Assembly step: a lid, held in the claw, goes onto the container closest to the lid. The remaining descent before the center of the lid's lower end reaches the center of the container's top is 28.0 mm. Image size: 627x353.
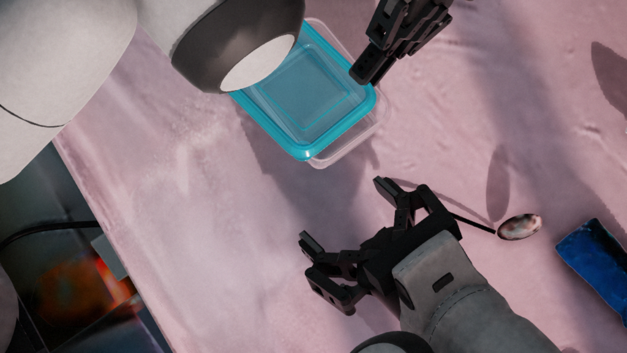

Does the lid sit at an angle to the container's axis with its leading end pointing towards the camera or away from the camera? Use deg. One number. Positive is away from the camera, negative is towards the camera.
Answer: -9

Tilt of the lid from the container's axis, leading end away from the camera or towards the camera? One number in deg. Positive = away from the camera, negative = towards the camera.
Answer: -9

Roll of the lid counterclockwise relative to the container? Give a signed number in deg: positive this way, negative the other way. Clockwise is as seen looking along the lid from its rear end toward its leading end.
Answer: 4

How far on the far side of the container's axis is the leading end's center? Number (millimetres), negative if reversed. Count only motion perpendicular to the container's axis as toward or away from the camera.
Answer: -6.4

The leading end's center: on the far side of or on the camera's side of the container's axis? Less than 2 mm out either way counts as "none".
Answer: camera's side

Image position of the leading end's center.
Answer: (293, 83)

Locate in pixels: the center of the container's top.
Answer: (315, 88)

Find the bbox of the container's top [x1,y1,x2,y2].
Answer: [234, 9, 397, 169]

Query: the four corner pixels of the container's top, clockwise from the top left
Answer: (234, 66), (314, 9), (397, 110), (317, 169)

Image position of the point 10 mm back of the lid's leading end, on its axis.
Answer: (293, 78)

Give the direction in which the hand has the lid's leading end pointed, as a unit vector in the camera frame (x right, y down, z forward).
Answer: [-0.01, 0.45, 0.89]

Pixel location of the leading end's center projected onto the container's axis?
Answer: (316, 78)

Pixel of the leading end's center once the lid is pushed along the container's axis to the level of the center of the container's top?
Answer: (293, 93)

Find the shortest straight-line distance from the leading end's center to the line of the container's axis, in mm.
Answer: 23.0 mm
